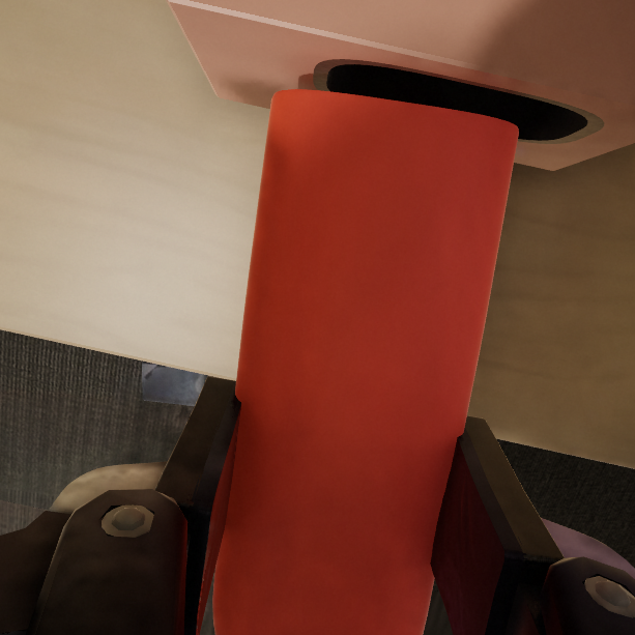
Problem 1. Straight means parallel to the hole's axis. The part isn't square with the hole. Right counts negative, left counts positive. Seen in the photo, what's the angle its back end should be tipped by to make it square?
3.7°
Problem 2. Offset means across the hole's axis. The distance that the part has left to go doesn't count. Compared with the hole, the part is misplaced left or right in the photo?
Left
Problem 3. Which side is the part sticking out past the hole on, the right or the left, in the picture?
left
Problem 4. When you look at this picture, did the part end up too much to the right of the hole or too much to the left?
left
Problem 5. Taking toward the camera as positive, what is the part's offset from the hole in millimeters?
3.6 mm
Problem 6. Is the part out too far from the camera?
No
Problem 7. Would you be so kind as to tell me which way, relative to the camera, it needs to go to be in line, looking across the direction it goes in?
Away from the camera
